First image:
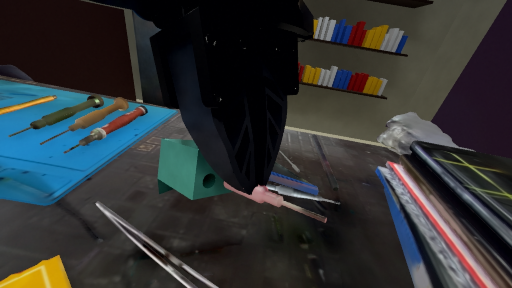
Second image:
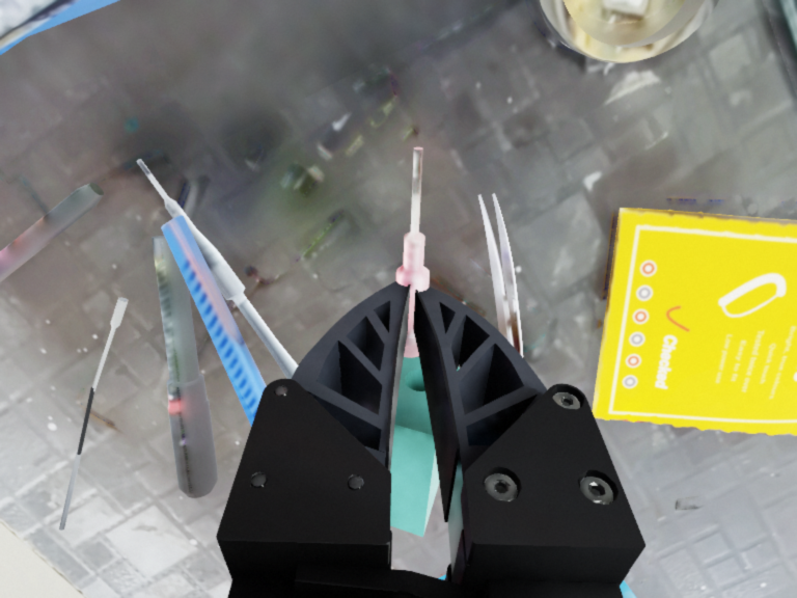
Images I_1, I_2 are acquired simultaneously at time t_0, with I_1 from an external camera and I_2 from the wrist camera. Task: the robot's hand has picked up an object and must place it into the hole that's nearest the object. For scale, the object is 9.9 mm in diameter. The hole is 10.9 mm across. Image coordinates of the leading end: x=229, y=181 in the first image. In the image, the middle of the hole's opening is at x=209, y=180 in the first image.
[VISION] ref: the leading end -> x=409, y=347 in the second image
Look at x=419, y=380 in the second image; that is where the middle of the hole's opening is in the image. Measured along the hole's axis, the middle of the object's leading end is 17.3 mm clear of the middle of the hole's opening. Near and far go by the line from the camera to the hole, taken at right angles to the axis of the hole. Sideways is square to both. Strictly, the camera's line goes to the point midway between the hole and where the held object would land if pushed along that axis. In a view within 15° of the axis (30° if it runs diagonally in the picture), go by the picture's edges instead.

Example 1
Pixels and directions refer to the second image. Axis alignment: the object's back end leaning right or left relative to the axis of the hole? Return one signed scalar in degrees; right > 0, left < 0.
-1
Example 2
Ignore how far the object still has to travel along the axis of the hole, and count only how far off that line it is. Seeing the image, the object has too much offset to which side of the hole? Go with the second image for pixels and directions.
The left
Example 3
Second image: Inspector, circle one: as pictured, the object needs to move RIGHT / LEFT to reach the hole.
Right
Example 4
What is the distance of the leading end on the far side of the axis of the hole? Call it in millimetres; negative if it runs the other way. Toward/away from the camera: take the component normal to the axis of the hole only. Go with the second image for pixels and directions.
-3
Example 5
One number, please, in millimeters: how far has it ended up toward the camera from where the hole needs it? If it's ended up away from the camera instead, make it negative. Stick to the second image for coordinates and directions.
+3 mm
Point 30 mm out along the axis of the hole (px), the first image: x=237, y=194
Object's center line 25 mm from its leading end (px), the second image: x=412, y=283
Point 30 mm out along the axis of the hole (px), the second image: x=426, y=311
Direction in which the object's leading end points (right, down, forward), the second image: [-0.02, 0.83, 0.55]
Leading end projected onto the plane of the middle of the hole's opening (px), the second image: x=406, y=385
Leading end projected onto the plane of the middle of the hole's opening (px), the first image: x=213, y=174
